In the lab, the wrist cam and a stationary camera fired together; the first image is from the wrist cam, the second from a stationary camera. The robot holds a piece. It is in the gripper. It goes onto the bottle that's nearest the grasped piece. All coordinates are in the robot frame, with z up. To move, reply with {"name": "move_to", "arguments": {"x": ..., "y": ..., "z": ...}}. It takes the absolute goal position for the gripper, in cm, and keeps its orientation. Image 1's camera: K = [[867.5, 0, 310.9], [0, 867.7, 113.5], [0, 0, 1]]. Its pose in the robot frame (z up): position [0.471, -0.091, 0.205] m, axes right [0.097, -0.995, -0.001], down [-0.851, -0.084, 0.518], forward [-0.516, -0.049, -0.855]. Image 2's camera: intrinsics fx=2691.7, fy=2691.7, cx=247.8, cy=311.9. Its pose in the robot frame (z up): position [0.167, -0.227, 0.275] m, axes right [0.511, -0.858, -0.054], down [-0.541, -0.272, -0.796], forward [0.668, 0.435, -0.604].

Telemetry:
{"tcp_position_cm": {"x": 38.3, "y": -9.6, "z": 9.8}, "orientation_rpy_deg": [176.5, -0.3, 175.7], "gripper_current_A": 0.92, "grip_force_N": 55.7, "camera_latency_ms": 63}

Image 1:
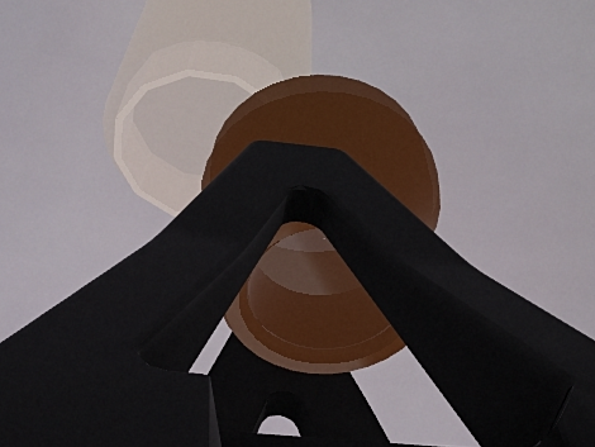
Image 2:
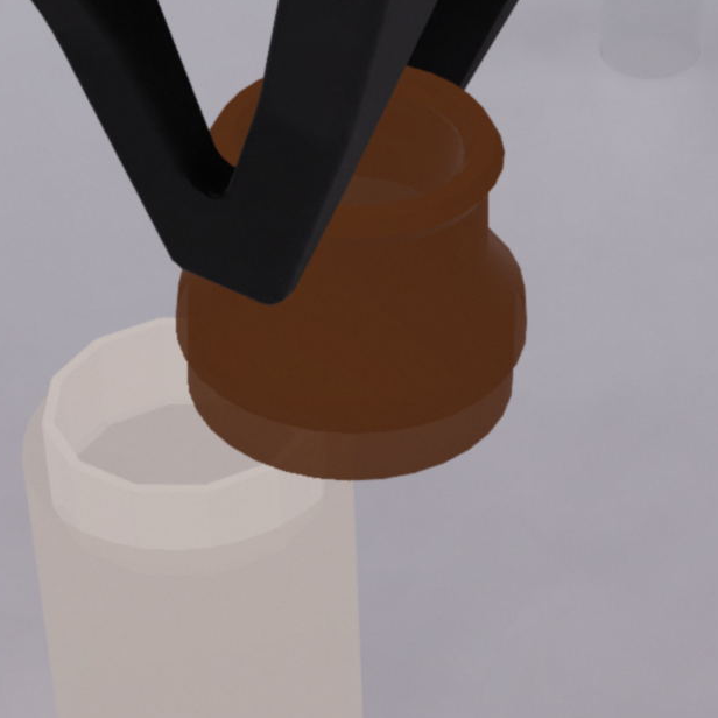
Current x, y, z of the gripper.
{"x": 38.3, "y": -9.6, "z": 9.8}

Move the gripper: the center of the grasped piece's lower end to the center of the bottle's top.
{"name": "move_to", "arguments": {"x": 37.9, "y": -7.5, "z": 8.9}}

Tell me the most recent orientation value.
[176.5, -0.3, 175.7]
